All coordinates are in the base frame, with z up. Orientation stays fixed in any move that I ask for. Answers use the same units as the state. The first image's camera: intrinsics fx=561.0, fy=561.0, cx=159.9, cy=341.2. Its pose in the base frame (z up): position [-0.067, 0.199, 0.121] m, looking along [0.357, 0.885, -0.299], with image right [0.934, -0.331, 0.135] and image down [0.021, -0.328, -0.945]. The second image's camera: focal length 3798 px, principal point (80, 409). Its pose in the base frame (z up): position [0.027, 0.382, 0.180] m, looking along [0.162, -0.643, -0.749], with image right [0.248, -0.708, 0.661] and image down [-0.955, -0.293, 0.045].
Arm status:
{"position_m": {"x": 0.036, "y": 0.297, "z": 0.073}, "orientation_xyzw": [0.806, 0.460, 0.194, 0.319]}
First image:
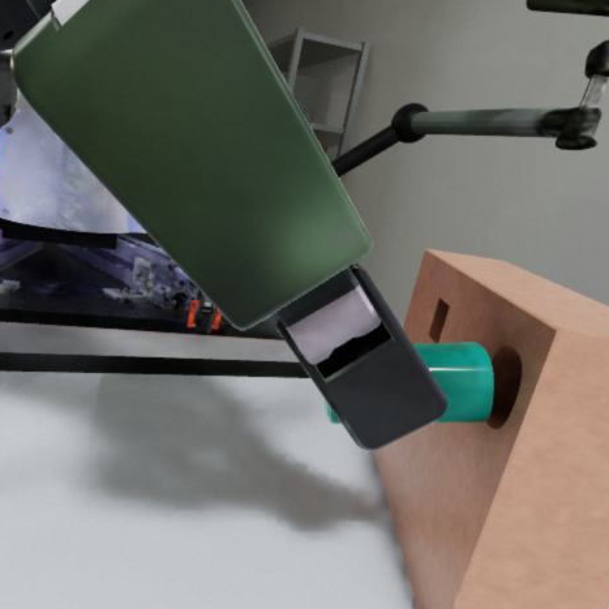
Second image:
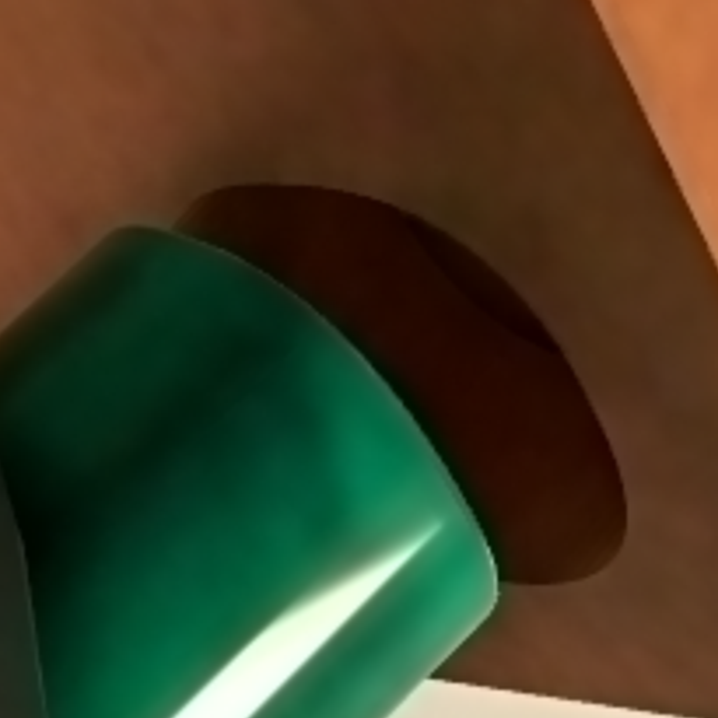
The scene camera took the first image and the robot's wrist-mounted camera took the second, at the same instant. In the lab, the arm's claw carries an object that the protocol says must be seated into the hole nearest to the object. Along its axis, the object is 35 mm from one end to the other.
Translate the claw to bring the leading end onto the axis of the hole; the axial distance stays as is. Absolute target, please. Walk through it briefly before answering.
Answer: Now at {"x": 0.036, "y": 0.297, "z": 0.073}
Move by {"x": -0.001, "y": -0.002, "z": 0.000}
x: 0.036 - 0.001 = 0.035
y: 0.297 - 0.002 = 0.295
z: 0.073 + 0.000 = 0.073
Final answer: {"x": 0.035, "y": 0.295, "z": 0.073}

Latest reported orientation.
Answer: [0.806, 0.460, 0.194, 0.319]
